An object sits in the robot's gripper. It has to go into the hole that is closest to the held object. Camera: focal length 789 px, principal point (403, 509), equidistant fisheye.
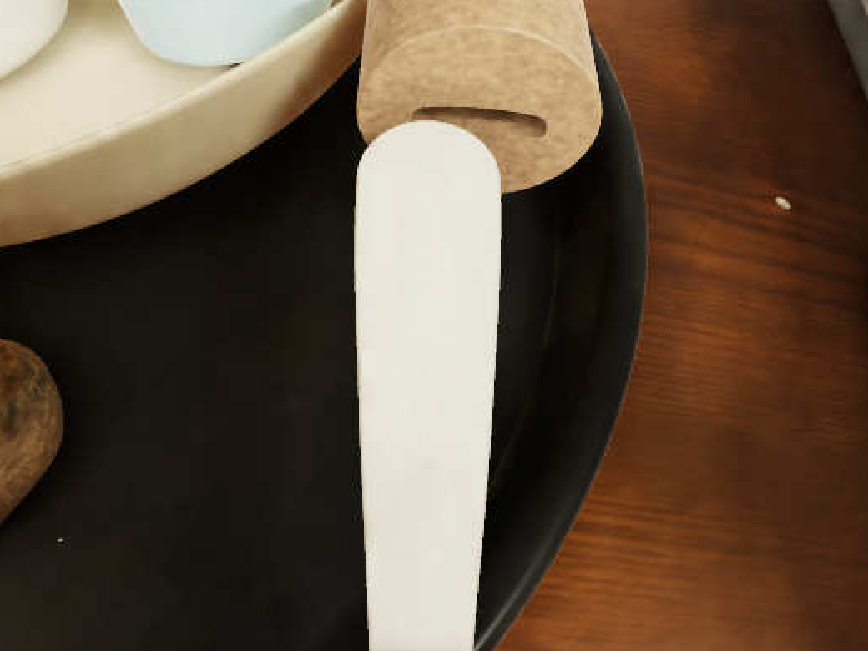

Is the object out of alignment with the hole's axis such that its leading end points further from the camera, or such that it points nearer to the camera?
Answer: Nearer

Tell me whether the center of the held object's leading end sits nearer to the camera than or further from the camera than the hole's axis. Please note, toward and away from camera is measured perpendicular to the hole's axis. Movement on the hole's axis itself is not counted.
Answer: Nearer

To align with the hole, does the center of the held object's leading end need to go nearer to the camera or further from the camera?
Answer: Further

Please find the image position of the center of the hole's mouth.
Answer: (479, 120)

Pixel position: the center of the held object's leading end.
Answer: (429, 123)

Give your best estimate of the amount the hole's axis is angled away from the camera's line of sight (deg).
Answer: 45

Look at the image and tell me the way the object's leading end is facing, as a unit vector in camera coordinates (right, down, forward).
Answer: [0.03, -0.98, 0.19]

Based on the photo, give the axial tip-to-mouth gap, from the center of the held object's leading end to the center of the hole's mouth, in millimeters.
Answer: 6.5

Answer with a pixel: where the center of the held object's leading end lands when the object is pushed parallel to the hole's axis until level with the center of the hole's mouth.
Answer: (430, 97)

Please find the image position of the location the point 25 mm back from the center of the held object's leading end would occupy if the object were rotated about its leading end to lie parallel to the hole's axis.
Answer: (426, 244)
